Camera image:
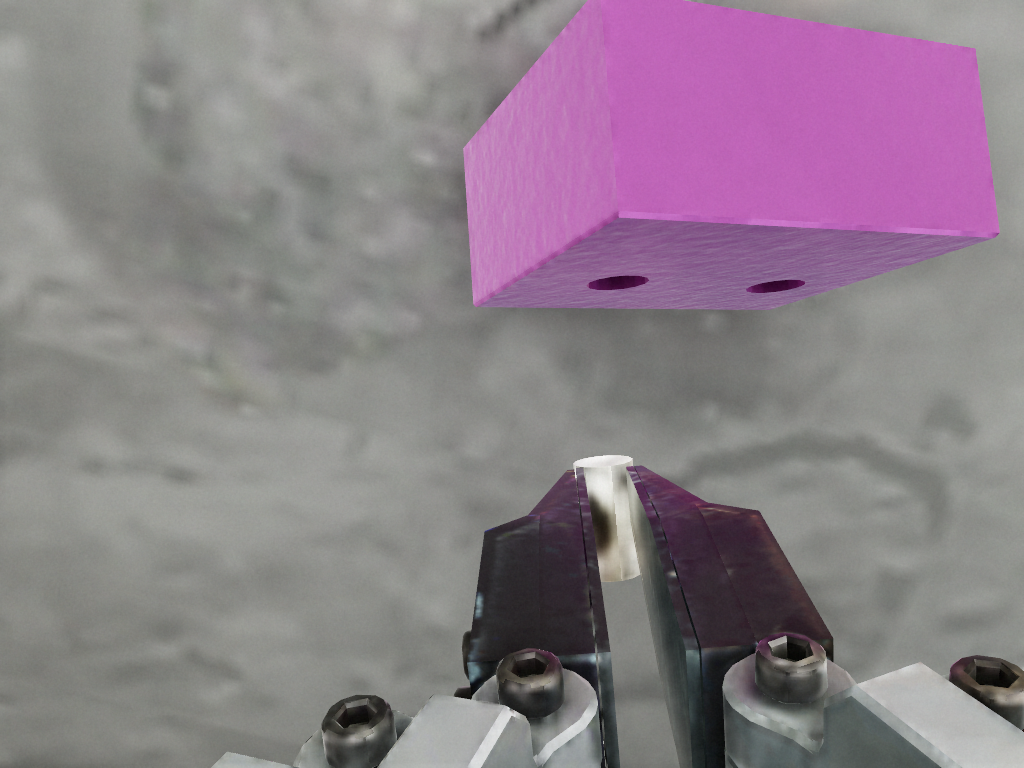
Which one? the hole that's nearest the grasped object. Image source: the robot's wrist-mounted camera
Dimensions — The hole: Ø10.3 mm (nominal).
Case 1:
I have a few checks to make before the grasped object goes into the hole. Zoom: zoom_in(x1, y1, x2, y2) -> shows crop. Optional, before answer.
zoom_in(400, 120, 890, 610)
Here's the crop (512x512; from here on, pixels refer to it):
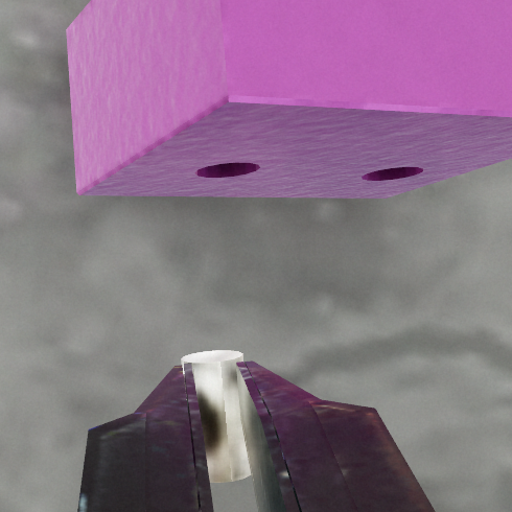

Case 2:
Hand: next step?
Swing the grasped object's tail end 11° toward the viewer, pivoting on its leading end. Move the grasped object 4.6 mm to the right and 6.6 mm away from the viewer. Then slide it straight in.

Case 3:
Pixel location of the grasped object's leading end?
(211, 356)

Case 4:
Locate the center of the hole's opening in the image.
(227, 170)

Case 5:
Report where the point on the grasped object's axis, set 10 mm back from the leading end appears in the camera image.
(218, 422)

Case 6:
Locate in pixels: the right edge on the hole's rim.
(260, 167)

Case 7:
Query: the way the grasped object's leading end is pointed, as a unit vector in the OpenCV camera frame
[-0.10, -0.99, -0.09]

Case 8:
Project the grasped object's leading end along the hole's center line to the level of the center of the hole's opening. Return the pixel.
(196, 163)

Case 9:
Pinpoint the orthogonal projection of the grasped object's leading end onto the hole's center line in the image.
(242, 354)
